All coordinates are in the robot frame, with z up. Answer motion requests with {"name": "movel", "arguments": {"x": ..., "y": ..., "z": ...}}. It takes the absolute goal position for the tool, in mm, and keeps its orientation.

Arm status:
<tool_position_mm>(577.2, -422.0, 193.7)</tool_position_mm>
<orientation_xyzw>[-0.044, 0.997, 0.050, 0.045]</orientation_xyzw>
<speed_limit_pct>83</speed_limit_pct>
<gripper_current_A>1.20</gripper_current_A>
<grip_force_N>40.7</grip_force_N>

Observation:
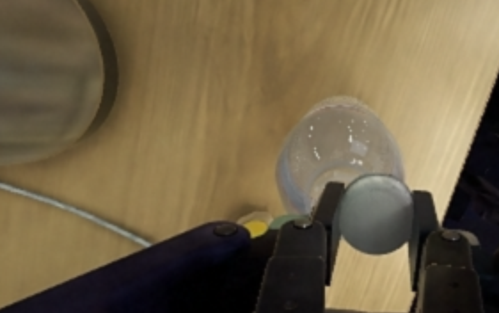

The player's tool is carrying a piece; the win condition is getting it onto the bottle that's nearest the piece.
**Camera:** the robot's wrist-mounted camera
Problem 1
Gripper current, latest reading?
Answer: 1.20 A

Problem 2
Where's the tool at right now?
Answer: (577.2, -422.0, 193.7)
